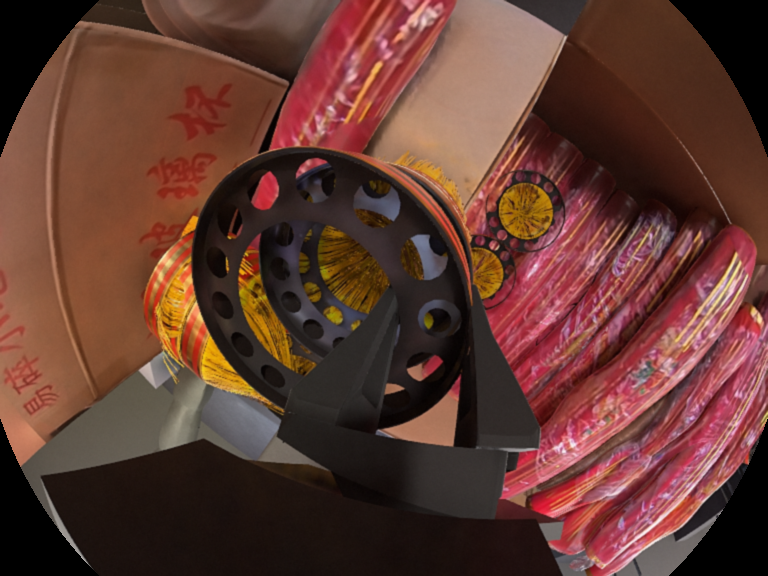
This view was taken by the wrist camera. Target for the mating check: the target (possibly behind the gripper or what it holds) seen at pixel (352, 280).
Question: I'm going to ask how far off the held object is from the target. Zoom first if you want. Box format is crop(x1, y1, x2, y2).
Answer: crop(220, 90, 610, 480)
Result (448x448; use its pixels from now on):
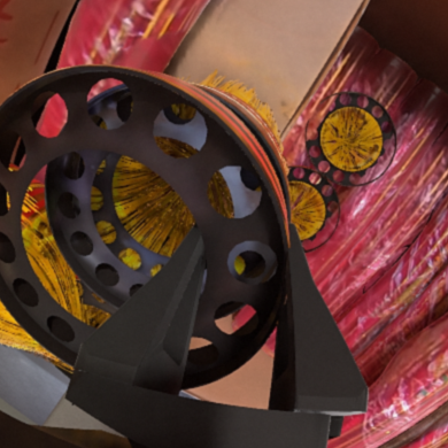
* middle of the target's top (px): [152, 218]
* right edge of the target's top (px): [290, 231]
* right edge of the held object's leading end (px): [286, 253]
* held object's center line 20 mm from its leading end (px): [104, 253]
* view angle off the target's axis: 29.4 deg
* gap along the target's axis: 34.8 mm
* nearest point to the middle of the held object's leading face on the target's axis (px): [129, 242]
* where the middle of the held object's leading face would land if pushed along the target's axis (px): [145, 213]
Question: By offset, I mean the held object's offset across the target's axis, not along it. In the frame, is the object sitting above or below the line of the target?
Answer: Above
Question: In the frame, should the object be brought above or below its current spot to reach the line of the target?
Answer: Below
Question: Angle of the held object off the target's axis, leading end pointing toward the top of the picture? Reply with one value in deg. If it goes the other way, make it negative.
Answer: 1.0
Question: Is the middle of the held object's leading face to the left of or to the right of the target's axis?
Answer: left
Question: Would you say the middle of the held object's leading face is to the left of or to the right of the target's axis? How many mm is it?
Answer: 3.9 mm left
